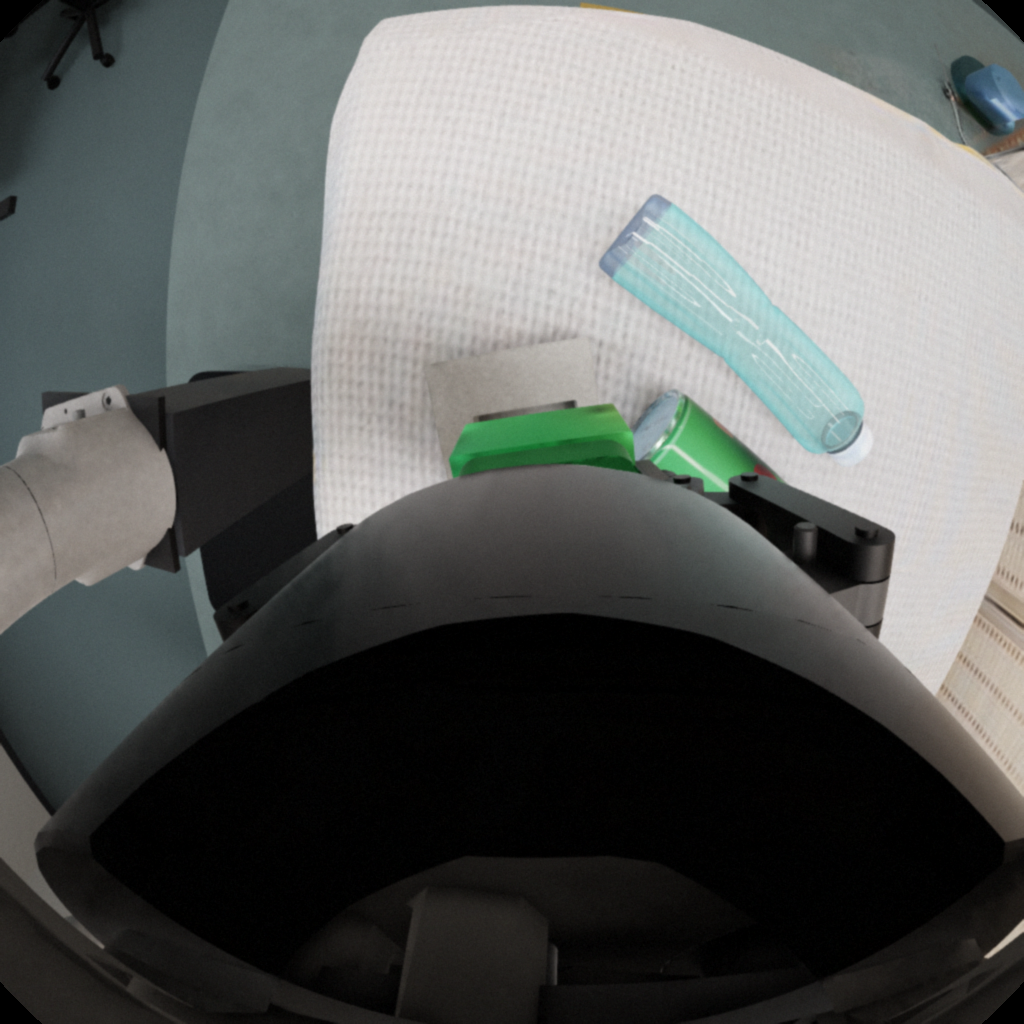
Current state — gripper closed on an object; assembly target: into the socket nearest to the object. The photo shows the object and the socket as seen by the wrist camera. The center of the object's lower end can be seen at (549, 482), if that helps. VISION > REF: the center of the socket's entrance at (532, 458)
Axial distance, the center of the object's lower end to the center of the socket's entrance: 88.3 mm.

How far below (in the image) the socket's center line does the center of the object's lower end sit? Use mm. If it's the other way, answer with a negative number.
-10.6
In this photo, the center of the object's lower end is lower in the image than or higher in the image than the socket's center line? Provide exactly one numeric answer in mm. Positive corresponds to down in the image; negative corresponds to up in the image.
-10.6
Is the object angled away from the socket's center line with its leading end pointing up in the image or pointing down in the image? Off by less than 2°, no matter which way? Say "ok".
up
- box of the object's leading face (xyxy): [464, 402, 624, 552]
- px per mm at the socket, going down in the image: 1.6
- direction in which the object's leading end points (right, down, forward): [0.04, -0.44, 0.90]
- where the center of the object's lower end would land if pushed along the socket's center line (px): (544, 441)
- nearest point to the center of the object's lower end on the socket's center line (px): (532, 505)
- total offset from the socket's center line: 12.8 mm
